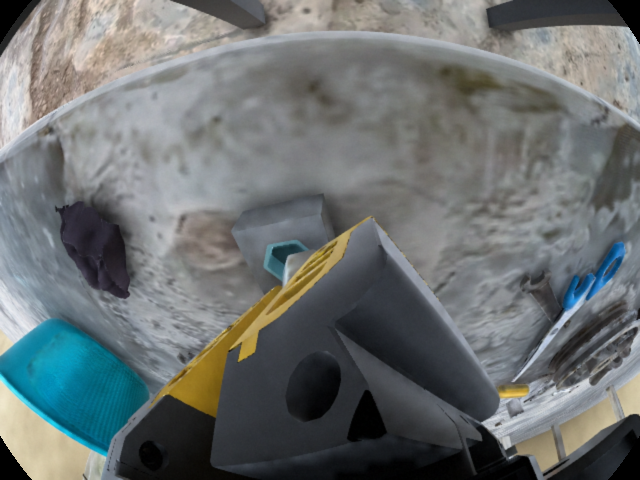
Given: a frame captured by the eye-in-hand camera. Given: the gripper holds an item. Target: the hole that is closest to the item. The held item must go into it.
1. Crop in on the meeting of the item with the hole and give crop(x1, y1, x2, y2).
crop(220, 190, 380, 350)
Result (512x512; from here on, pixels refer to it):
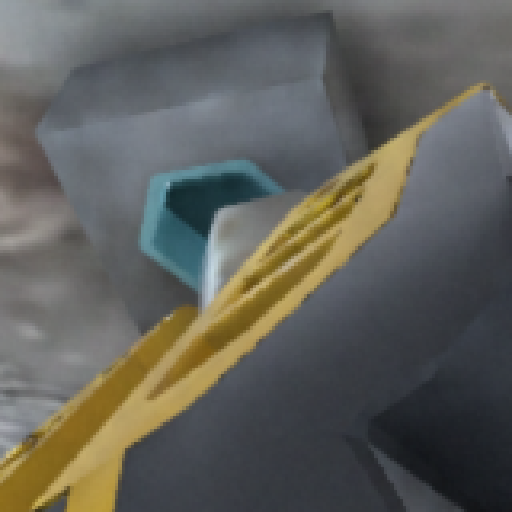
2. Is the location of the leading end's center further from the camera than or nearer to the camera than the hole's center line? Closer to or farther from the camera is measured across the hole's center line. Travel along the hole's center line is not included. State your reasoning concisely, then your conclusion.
Leading end at [277, 252], hole at [225, 234]
Gap along the axis ≈ 5.2 mm
Pushed straight in, it lands at [281, 225]
Its miss has a component of 19.2 px nearer to the camera
Scale that way ≈ 5.97 px/mm
Offset = 19.2 / 5.97 = 3.2 mm
Final answer: Nearer
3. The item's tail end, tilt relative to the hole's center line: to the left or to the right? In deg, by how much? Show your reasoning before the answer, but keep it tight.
Leading end at [277, 252]
10 mm back along its center line: [283, 311]
If it were straight, that would be at [269, 311]
The difference has a component of 13.6 px to the right
At about 8.92 px/mm, that's 13.6 / 8.92 = 1.5 mm
Its tail end leans asin(1.5 / 10) = 9° that way, so its leading end points to the left
Final answer: Right, 9°
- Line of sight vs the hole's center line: 41°
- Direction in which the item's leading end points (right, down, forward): [-0.10, -0.58, 0.81]
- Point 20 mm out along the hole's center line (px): [199, 349]
